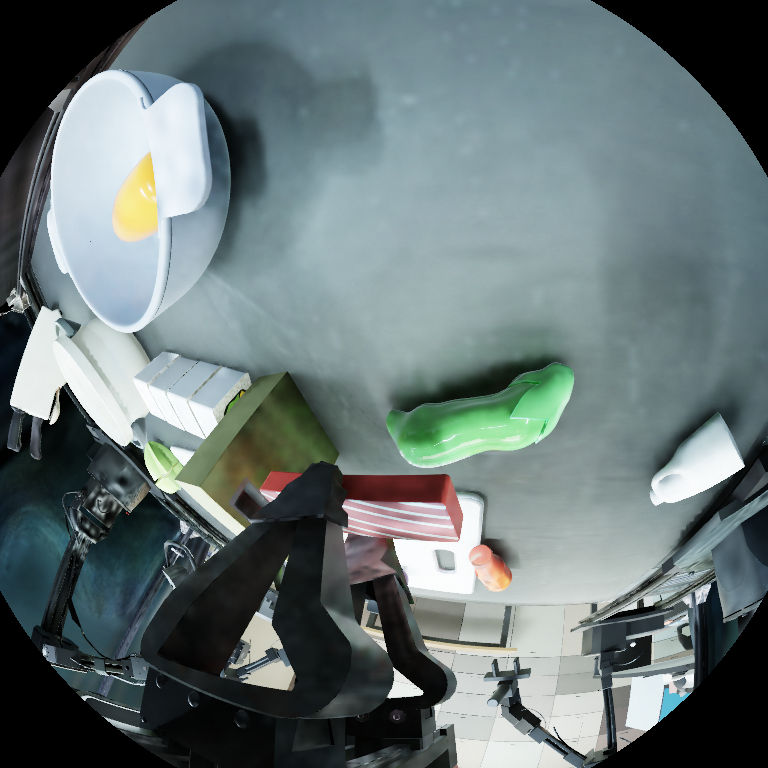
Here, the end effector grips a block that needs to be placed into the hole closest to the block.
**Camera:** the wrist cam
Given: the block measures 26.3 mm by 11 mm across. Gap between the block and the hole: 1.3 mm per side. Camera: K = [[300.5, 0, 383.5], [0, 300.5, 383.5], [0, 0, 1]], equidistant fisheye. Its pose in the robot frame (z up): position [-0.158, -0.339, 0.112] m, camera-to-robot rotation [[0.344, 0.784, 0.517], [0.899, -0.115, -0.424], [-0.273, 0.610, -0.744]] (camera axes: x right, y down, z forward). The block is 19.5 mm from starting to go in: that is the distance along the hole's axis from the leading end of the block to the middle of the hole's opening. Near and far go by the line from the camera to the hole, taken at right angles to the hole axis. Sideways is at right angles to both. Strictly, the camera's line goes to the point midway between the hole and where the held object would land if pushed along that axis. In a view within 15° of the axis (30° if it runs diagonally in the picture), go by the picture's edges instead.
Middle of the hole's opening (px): [258, 510]
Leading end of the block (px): [281, 498]
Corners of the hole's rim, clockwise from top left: [248, 482], [280, 514], [269, 536], [233, 504]
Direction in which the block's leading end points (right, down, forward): [-0.89, 0.13, 0.44]
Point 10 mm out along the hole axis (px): [272, 513]
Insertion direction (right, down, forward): [-0.90, 0.12, 0.42]
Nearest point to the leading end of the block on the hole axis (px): [286, 516]
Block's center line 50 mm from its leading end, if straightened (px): [382, 510]
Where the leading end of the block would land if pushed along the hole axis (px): [253, 493]

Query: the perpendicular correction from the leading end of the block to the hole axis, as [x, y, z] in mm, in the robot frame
[8.2, 0.0, 4.7]

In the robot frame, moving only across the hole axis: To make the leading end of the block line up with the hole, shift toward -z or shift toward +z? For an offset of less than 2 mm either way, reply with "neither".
+z

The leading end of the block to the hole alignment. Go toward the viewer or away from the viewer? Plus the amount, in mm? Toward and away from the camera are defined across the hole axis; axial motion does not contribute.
Away, 5.3 mm

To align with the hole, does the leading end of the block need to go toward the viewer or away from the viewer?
Away

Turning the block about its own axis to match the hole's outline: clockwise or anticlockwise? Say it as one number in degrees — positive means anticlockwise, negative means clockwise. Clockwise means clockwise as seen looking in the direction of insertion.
2

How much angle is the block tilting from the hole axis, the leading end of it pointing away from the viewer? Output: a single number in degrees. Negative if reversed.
1

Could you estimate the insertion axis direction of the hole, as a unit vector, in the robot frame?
[0.00, -1.00, 0.00]

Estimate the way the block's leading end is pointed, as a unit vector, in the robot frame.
[0.02, -1.00, 0.00]

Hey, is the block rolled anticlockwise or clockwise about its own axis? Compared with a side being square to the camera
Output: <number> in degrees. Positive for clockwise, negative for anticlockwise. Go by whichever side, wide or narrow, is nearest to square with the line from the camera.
31
